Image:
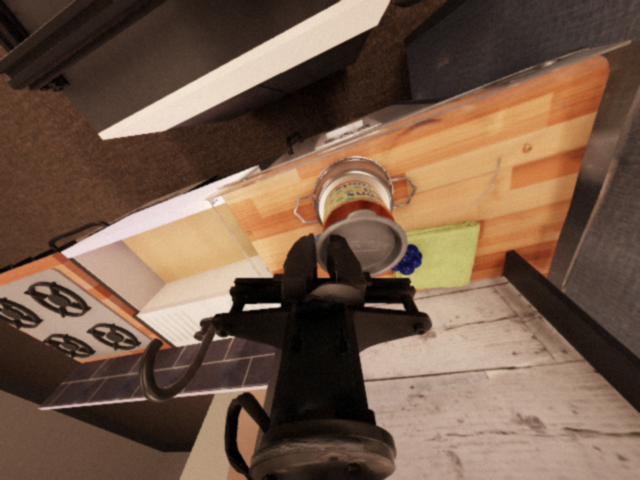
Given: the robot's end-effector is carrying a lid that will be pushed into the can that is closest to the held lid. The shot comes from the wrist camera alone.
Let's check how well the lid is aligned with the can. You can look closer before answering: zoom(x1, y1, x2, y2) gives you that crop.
zoom(270, 140, 430, 300)
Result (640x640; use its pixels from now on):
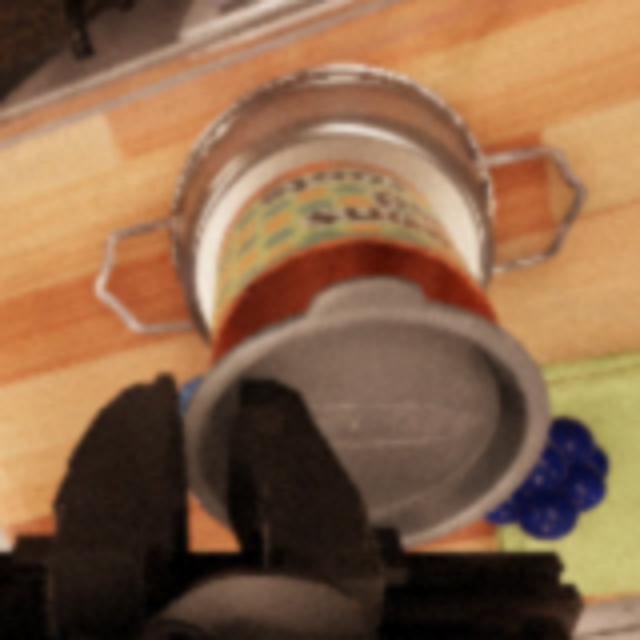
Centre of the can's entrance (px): [353, 373]
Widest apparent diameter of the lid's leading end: 297 px
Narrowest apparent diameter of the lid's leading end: 203 px
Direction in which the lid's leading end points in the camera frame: [-0.01, -0.69, 0.72]
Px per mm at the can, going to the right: 4.7
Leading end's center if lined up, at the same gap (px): [368, 452]
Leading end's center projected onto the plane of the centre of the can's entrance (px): [341, 348]
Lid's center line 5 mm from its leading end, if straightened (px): [357, 440]

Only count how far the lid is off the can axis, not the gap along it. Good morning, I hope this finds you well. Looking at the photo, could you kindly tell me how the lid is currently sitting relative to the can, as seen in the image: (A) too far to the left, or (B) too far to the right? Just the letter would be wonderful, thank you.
A

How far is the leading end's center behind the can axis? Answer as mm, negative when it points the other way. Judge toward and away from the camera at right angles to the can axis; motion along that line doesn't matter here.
-7

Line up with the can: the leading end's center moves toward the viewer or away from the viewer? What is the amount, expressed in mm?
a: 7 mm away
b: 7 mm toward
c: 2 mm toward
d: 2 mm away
a

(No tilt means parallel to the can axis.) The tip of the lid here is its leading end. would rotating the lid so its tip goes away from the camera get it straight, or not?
yes

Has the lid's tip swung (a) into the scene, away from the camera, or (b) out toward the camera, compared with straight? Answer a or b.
b
